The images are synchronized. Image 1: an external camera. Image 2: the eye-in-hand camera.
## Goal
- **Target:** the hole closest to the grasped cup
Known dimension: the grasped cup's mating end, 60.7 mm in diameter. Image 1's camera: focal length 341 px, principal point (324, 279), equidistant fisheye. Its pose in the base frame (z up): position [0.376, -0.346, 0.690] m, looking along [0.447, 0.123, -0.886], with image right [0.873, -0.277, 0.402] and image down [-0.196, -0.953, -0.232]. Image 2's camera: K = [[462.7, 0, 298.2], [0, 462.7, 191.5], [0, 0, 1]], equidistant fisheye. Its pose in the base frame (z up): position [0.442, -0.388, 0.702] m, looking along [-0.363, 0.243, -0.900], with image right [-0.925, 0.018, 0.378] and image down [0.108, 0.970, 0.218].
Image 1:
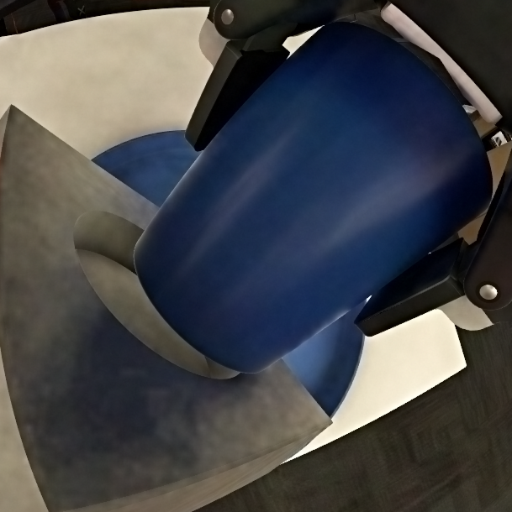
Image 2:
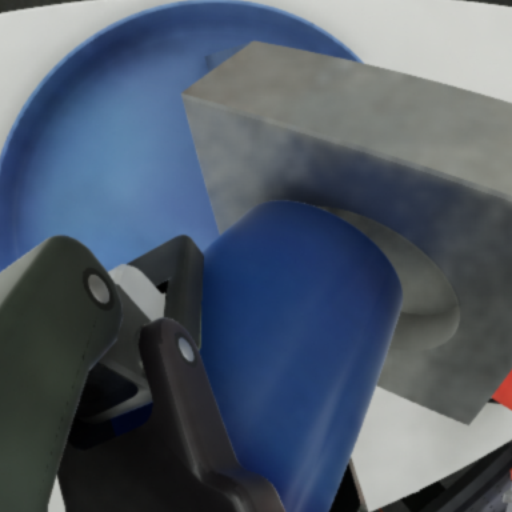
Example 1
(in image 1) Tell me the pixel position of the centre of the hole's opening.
(165, 288)

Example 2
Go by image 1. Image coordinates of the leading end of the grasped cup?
(203, 303)

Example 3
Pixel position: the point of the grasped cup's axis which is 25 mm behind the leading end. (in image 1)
(258, 248)

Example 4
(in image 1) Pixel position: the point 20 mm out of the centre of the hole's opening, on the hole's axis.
(210, 240)

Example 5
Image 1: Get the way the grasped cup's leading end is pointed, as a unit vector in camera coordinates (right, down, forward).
[-0.73, 0.67, 0.07]

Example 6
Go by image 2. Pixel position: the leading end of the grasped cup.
(318, 269)

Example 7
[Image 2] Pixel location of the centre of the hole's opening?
(359, 287)

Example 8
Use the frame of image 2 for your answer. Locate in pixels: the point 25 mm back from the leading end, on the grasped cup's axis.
(278, 330)

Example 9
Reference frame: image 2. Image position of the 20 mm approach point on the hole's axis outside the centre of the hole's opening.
(328, 337)

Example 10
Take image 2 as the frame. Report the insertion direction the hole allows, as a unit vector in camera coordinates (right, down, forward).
[0.52, -0.62, 0.59]

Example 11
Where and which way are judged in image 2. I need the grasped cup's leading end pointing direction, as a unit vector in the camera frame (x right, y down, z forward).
[0.48, -0.61, 0.63]

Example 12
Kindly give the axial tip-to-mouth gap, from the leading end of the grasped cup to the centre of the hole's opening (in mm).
2.5

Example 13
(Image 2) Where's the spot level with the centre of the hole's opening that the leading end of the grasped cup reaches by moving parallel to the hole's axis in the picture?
(322, 263)

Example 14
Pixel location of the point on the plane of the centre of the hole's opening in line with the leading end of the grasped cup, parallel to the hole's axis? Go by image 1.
(198, 308)

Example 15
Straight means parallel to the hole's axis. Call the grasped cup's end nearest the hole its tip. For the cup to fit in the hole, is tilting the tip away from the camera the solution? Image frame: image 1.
No

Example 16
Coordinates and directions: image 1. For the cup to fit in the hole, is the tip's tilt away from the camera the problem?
Yes

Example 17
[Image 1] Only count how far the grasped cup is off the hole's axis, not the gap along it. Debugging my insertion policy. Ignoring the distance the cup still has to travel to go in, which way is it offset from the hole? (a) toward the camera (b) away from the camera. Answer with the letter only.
b

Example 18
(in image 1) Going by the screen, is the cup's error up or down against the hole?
The error is down on the screen.
